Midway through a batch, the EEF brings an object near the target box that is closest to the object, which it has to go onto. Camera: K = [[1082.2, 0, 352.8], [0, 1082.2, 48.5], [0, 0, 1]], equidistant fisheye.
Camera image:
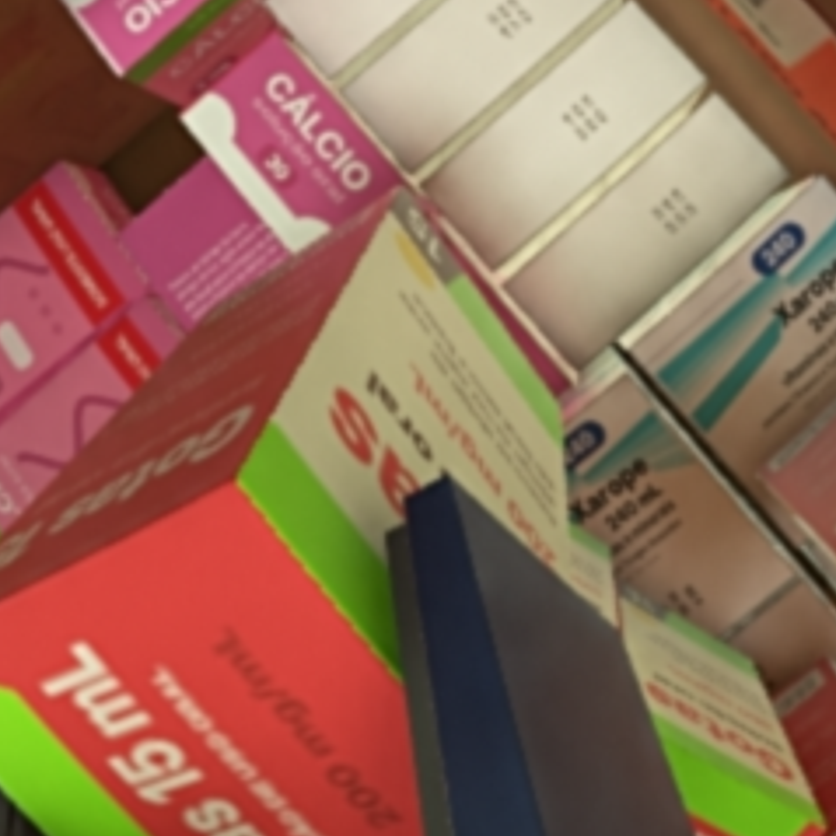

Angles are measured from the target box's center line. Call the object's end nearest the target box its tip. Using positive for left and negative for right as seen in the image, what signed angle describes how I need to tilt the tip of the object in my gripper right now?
-2°
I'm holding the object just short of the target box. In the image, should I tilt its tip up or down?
Down
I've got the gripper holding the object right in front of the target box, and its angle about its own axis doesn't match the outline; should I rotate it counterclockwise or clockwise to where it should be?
Rotate it 7° counterclockwise.
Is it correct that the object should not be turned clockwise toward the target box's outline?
Yes
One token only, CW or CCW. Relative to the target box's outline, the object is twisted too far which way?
CW
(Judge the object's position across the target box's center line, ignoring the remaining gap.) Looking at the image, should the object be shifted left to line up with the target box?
Yes
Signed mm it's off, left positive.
-4.8 mm
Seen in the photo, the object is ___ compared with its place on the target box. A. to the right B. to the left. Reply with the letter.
A
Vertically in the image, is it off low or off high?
High
